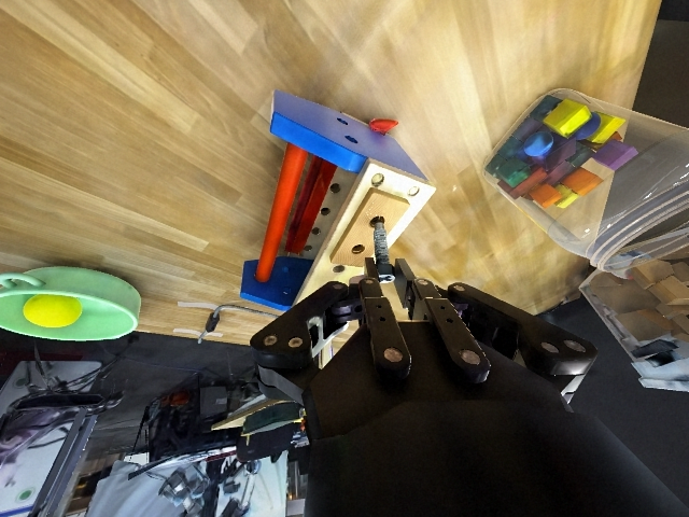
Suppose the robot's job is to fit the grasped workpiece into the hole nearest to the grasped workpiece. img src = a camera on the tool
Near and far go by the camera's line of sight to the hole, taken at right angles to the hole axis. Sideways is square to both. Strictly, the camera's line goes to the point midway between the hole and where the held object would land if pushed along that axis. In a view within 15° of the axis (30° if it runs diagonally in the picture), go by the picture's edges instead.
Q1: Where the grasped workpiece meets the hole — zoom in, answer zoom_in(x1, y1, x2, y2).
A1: zoom_in(340, 180, 450, 290)
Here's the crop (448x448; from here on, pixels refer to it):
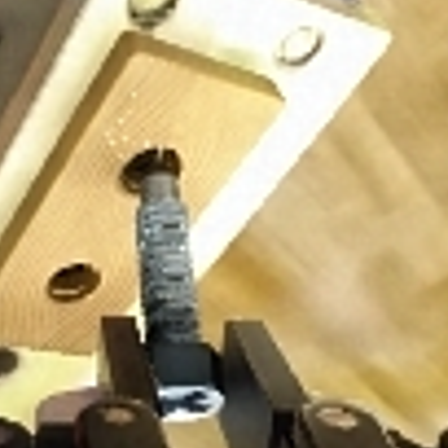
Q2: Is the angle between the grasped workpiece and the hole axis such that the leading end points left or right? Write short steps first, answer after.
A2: Leading end at [158, 182]
50 mm back along its center line: [177, 400]
If it were straight, that would be at [239, 363]
The difference has a component of 73.3 px left
At about 5.44 px/mm, that's 73.3 / 5.44 = 13.5 mm
Its back end leans asin(13.5 / 50) = 16° that way, so its leading end points right
=> Right
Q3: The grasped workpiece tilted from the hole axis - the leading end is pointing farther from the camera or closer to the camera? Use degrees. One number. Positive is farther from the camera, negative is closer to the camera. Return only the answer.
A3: -9
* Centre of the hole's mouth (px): [151, 172]
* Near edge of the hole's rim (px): [142, 151]
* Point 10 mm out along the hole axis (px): [165, 203]
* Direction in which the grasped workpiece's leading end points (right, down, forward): [-0.01, -0.91, 0.42]
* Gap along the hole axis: 3.1 mm
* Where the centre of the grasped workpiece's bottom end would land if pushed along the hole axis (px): [154, 172]
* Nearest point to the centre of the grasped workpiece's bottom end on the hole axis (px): [155, 181]
